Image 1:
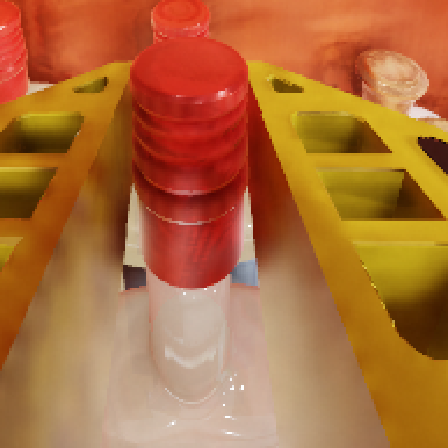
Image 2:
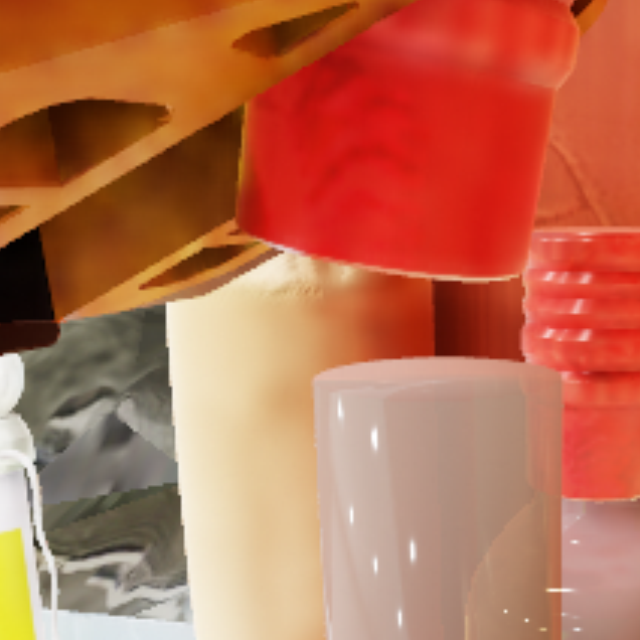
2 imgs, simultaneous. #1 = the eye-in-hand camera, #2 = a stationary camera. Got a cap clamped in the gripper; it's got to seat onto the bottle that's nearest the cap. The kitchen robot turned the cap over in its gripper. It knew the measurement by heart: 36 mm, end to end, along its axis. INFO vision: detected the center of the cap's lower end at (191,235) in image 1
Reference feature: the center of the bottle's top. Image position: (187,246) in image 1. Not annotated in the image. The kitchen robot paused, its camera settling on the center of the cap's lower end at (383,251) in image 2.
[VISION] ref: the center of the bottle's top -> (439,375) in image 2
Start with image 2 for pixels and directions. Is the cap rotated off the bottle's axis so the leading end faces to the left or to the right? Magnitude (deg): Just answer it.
10 degrees left
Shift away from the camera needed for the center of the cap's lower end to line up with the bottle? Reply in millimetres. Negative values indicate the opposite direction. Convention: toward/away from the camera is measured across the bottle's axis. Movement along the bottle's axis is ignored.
-0.6
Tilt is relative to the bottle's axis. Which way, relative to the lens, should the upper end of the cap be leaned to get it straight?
Away from the lens
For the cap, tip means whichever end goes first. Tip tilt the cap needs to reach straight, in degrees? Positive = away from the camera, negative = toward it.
-5°
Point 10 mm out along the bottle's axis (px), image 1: (186,213)
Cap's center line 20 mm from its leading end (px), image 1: (190,143)
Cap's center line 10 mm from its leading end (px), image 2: (402,107)
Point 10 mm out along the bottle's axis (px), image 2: (435,238)
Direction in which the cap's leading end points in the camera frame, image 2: [-0.18, 0.94, 0.30]
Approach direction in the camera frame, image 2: [0.00, 0.97, 0.25]
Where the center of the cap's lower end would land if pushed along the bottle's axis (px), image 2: (388,375)
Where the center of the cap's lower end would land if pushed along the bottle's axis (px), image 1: (192,266)
